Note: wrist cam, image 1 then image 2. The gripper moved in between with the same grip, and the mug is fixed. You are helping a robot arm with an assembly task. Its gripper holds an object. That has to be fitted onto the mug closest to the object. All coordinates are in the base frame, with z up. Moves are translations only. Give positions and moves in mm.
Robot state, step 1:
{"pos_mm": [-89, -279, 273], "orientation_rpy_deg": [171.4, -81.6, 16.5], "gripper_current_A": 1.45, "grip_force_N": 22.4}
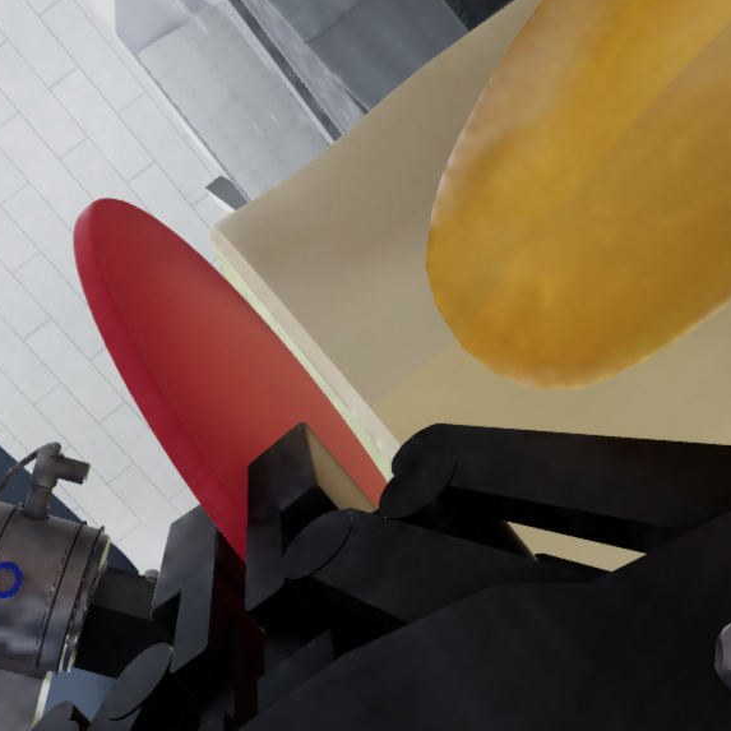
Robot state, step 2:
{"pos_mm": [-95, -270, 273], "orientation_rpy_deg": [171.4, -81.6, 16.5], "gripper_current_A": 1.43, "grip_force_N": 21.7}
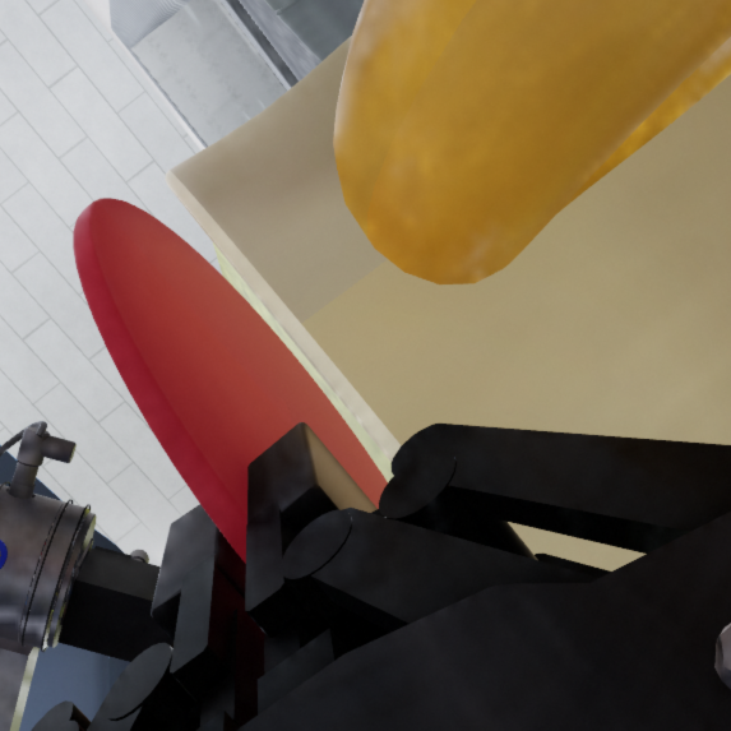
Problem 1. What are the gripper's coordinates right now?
[-95, -270, 273]
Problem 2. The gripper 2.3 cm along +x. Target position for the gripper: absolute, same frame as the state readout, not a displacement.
[-72, -270, 273]
